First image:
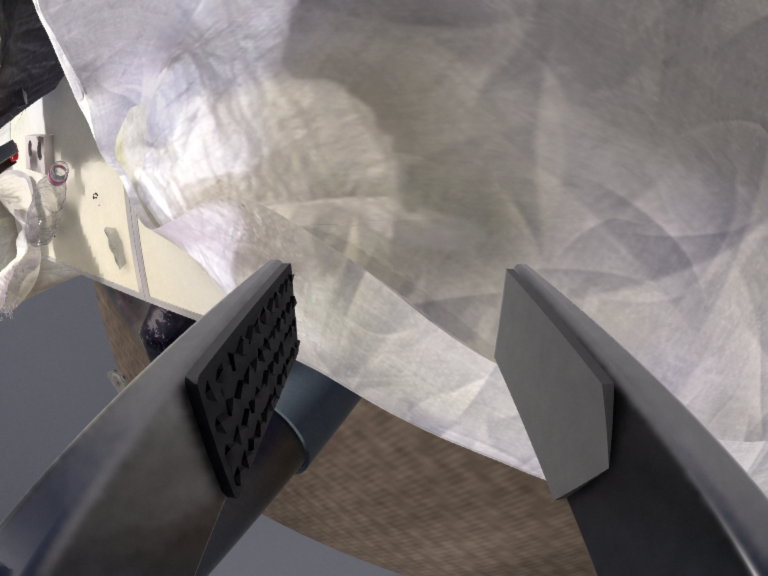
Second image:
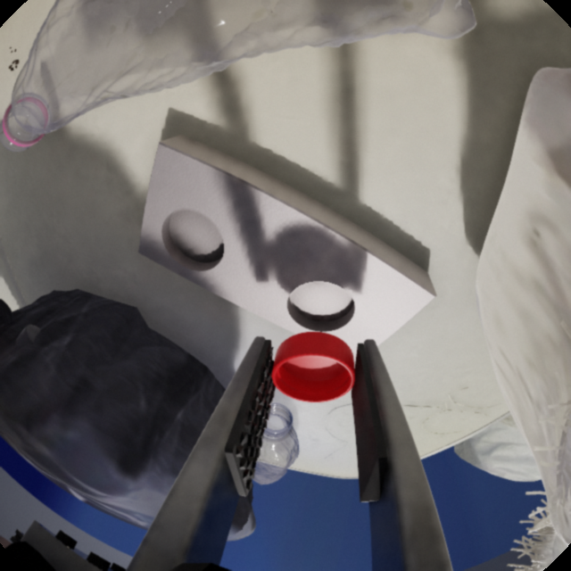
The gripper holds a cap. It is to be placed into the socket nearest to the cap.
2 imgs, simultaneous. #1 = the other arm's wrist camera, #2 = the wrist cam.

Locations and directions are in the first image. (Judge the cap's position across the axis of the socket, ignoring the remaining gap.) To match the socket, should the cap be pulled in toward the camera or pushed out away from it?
Pulled in
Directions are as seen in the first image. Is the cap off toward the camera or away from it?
away
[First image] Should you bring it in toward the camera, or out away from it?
In toward the camera
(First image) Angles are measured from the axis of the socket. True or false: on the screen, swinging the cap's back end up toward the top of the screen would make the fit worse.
False
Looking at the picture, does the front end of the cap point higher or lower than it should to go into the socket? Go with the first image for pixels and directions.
higher
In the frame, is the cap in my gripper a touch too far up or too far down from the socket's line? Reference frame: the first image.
up
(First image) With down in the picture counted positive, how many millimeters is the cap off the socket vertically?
-2 mm
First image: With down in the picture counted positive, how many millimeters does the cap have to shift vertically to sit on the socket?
2 mm
